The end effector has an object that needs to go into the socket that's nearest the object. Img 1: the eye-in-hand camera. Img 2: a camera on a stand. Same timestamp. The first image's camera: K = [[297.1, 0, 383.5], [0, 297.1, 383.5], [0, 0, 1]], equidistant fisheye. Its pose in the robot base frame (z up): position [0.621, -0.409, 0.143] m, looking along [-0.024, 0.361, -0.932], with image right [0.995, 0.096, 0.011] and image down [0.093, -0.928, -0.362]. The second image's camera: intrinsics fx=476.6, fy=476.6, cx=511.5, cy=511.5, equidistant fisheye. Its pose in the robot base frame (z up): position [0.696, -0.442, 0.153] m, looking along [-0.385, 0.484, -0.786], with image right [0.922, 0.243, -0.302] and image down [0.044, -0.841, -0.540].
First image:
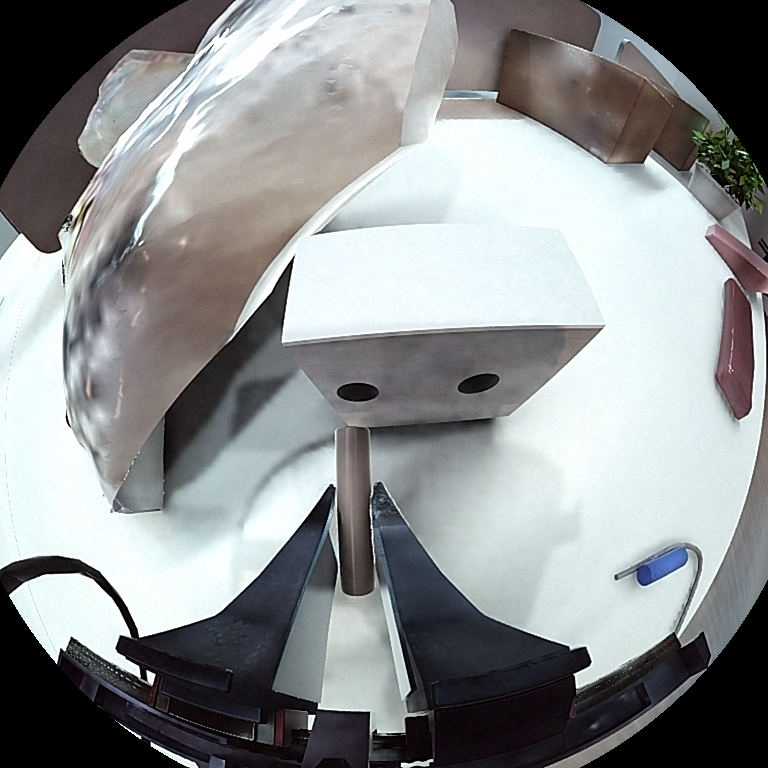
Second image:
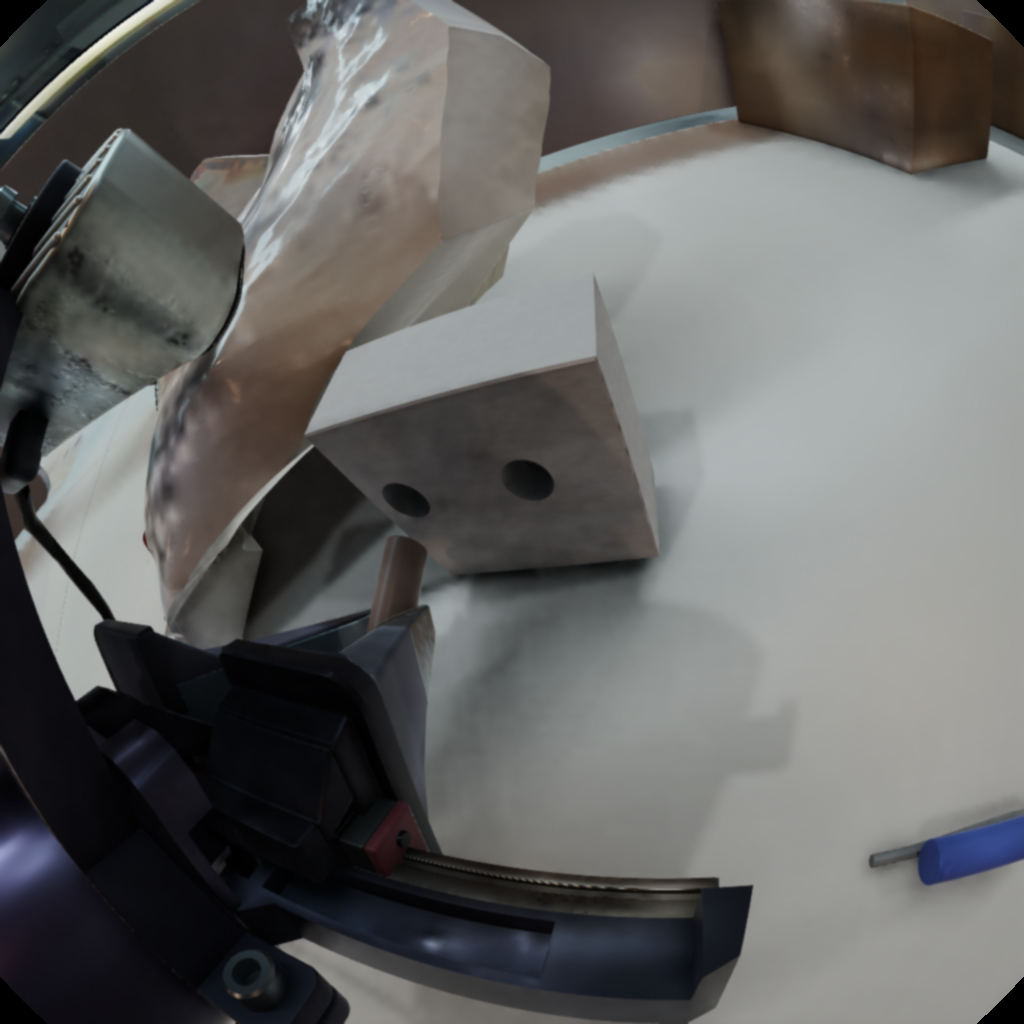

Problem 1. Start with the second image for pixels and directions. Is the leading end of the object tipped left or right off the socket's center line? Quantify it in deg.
Left, 2°
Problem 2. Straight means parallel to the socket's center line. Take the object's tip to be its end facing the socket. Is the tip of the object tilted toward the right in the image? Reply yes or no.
no
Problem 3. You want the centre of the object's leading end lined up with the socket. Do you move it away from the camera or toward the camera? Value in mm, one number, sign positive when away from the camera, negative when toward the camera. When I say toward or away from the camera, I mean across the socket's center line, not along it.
-10.1
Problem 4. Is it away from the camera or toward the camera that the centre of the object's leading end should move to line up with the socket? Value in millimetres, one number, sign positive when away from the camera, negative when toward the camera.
-10.1
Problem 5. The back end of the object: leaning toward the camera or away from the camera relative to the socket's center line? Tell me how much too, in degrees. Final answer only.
Away, 4°
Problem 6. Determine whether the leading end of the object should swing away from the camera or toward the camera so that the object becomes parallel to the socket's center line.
Away
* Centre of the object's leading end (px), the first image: (352,429)
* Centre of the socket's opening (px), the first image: (357,393)
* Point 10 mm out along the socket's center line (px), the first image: (358,422)
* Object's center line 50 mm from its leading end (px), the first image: (357,569)
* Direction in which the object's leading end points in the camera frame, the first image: [-0.04, -0.96, 0.29]
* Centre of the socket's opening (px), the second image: (406,500)
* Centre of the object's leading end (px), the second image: (407,545)
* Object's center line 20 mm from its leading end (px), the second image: (395,606)
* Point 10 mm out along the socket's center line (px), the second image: (398,529)
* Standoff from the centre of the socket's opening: 9.7 mm
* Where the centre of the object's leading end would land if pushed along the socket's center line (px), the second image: (413,519)
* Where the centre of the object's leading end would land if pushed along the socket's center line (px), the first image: (352,403)
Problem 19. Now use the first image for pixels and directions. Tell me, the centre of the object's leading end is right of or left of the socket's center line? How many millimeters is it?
Left, 2.0 mm
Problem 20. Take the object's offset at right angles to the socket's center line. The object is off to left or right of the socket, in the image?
Left
